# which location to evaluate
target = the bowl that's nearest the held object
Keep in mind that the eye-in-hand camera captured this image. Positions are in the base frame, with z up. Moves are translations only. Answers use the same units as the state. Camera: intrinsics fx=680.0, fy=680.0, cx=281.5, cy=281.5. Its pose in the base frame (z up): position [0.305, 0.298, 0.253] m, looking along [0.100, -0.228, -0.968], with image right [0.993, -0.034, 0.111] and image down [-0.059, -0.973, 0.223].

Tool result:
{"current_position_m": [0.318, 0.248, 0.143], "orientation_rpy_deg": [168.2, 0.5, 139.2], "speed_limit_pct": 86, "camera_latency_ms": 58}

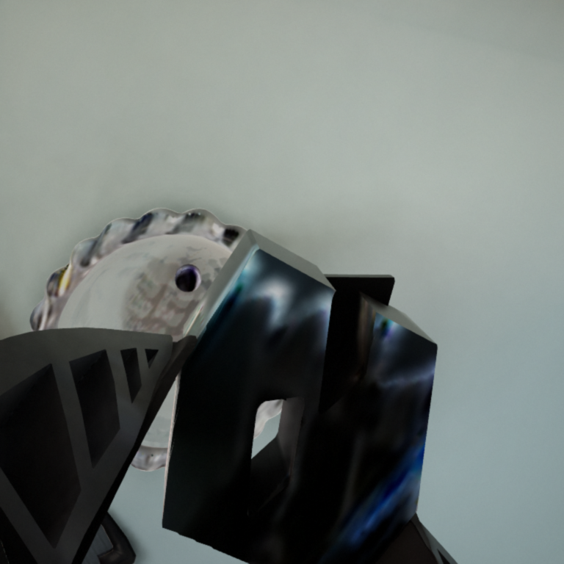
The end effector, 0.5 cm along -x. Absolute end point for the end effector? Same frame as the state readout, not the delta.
[0.313, 0.248, 0.143]
